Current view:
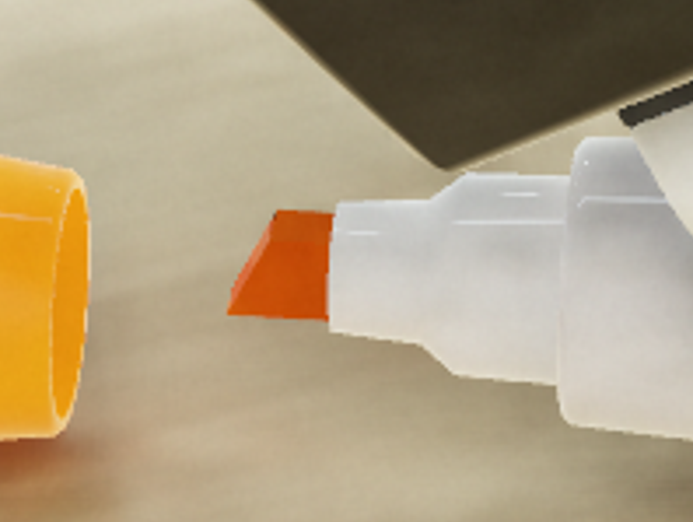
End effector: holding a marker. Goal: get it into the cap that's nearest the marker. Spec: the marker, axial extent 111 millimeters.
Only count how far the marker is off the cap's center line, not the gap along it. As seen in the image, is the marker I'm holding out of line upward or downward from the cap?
upward
